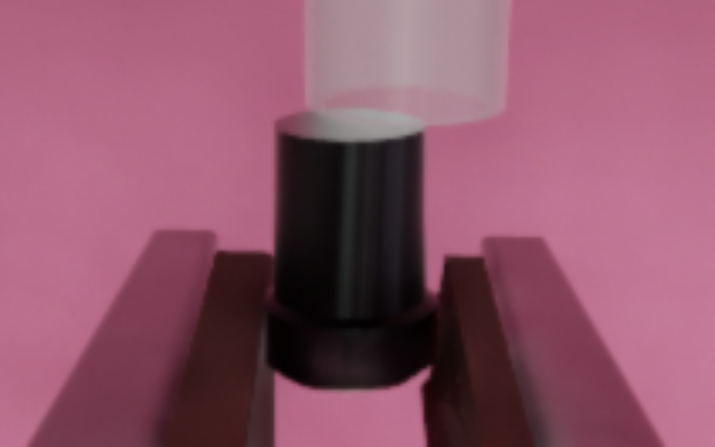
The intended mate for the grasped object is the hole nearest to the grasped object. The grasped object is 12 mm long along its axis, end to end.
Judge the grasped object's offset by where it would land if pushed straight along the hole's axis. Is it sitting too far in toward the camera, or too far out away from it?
Too far in toward the camera

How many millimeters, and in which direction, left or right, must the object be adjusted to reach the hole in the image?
2.6 mm, right

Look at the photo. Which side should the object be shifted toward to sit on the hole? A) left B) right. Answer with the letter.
B

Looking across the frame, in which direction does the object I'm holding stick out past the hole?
To the left.
